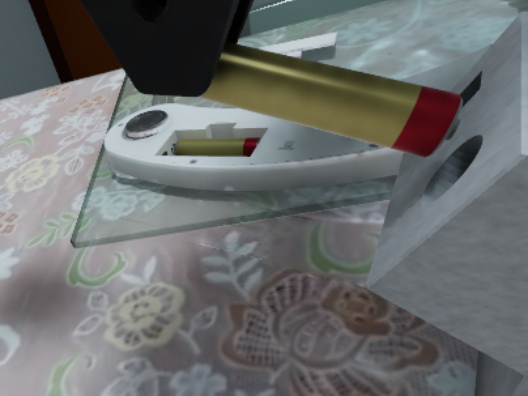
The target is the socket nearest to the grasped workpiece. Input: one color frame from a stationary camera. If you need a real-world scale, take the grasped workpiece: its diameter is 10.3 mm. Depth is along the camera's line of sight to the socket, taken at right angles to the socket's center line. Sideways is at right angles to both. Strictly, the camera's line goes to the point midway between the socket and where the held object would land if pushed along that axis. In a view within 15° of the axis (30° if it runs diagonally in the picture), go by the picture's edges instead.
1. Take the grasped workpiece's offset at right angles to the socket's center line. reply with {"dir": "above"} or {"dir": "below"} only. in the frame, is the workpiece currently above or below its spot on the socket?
{"dir": "above"}
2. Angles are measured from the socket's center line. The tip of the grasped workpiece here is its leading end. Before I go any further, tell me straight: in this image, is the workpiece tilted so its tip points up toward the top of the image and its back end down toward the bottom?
Yes
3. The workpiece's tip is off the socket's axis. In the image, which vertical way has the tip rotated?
Up
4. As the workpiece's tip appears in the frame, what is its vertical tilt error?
Tip tilted up
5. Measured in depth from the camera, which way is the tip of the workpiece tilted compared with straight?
Toward the camera
